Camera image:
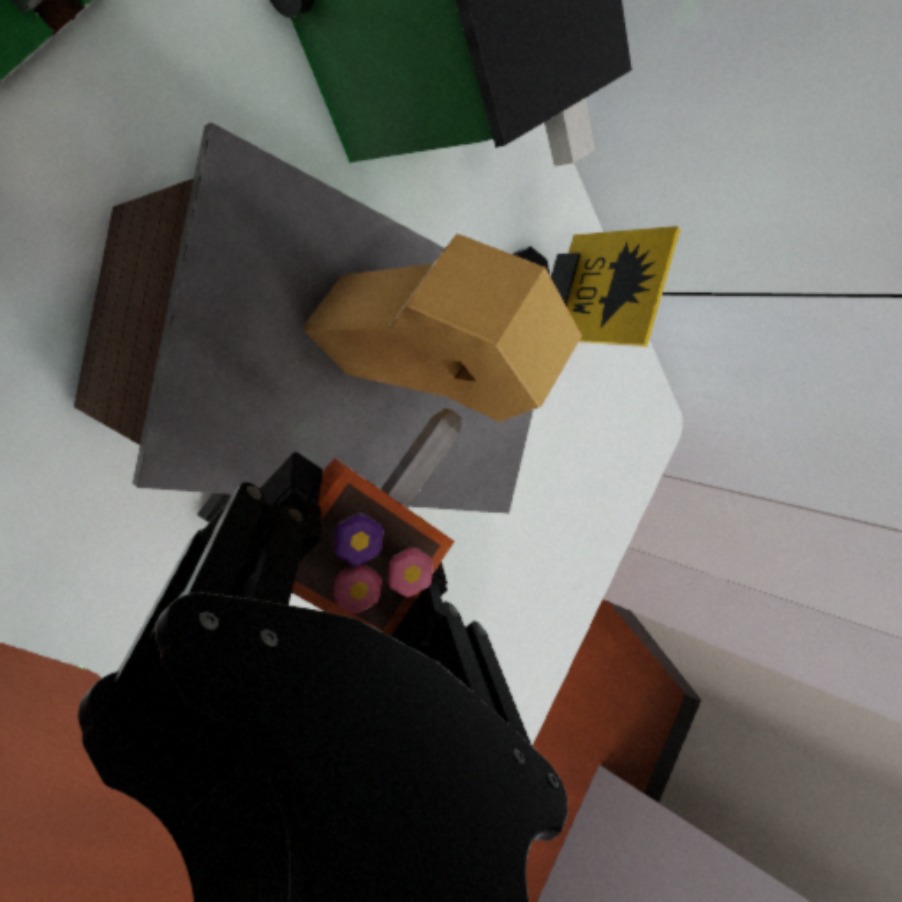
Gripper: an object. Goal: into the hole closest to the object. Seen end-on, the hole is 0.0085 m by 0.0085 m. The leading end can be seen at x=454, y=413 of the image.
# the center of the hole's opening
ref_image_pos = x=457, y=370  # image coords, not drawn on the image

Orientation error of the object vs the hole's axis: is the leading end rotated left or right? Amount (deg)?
Right, 3 deg
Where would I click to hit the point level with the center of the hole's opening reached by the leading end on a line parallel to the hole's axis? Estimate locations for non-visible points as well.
x=472, y=383
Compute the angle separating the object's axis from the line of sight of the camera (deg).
80 deg
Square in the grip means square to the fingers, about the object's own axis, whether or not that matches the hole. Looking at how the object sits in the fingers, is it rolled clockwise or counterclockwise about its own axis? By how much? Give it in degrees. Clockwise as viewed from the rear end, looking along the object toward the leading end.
Hard to tell from this view: probably between 19 deg clockwise and 13 deg counterclockwise. A closer look or another angle would help.
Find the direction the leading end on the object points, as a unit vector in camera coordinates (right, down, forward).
[0.57, -0.82, 0.12]
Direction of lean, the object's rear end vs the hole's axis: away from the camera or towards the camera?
Away
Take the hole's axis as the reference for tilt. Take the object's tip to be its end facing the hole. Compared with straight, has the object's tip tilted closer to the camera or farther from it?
Closer to the camera.
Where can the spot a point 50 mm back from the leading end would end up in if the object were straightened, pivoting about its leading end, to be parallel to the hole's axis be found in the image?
x=352, y=576
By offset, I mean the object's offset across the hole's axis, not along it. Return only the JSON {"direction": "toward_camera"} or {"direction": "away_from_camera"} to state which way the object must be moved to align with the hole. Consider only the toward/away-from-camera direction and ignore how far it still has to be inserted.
{"direction": "toward_camera"}
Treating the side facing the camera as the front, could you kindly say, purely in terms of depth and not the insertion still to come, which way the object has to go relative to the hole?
Toward the front
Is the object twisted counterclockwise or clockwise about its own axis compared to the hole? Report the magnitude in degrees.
Hard to tell from this view: somewhere between 9 deg counterclockwise and 41 deg counterclockwise. A closer look or another angle would help.
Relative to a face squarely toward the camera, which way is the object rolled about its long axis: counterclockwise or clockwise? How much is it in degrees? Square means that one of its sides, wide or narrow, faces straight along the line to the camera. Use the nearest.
Unclear from this view: somewhere between 27 deg clockwise and 5 deg counterclockwise. I'd look again from closer, or from another side.
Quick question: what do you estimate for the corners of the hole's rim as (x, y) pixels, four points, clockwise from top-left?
x=439, y=359, x=461, y=361, x=476, y=381, x=455, y=378
